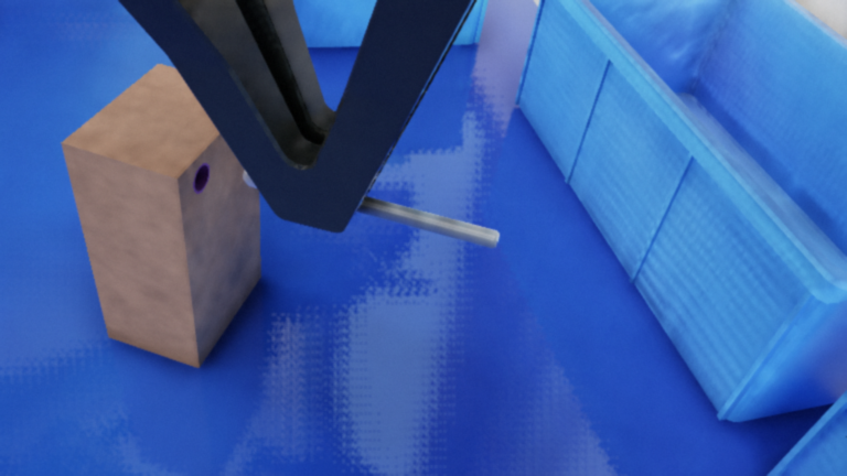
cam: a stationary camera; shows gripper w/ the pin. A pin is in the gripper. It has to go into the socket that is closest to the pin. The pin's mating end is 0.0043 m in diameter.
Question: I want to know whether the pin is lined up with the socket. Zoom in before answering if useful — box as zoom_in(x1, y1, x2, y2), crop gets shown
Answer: zoom_in(100, 10, 420, 330)
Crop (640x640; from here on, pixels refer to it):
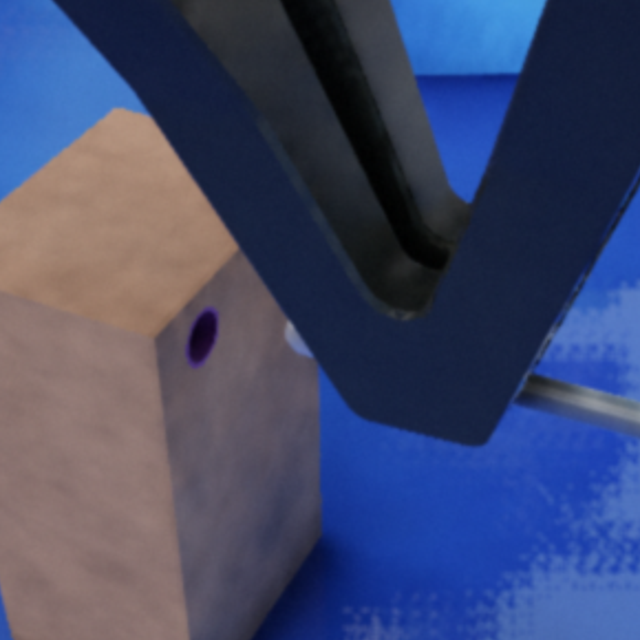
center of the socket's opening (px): [202, 337]
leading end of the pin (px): [290, 327]
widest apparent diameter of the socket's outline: 54 px
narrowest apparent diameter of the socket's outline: 24 px
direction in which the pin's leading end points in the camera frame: [-0.95, -0.26, 0.18]
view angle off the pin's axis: 65.3 deg
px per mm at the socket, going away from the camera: 4.6
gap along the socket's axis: 9 mm
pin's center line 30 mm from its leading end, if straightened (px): [598, 421]
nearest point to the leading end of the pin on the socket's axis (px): [294, 365]
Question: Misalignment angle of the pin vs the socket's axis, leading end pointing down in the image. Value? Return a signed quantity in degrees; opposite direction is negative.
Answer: 1.9
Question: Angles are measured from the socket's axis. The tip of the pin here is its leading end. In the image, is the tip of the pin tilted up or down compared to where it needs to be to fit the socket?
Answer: down
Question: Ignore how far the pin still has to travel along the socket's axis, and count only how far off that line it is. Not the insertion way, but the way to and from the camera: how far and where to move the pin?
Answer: 4 mm farther from the camera
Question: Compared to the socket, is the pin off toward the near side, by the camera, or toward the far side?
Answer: Toward the near side, 4 mm.
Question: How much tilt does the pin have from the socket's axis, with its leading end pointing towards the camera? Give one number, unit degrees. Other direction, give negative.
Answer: -3.1
